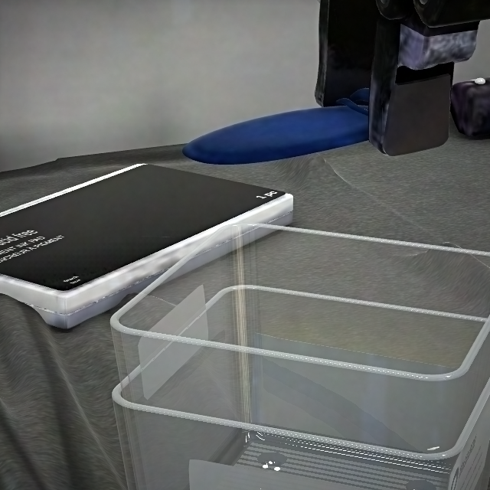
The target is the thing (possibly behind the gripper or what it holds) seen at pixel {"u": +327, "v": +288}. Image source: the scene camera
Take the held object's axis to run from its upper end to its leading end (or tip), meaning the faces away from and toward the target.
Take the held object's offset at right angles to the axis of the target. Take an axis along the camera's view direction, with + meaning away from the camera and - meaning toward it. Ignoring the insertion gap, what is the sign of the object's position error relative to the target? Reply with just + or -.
-
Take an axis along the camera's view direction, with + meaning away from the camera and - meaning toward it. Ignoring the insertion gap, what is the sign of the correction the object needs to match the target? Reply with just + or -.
+
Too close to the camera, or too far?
Too close.
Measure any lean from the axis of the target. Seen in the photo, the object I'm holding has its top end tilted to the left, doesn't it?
Yes
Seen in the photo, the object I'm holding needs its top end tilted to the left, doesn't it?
No
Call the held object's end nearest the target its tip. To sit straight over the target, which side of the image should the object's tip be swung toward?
Left
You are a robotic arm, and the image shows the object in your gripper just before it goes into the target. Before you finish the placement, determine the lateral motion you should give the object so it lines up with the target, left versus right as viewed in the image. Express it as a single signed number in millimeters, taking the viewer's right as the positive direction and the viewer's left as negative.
+9.9 mm
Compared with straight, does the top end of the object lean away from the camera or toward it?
toward
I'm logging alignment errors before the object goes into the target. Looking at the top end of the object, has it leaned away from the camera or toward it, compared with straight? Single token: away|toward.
toward
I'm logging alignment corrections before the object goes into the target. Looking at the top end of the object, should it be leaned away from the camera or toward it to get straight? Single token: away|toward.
away
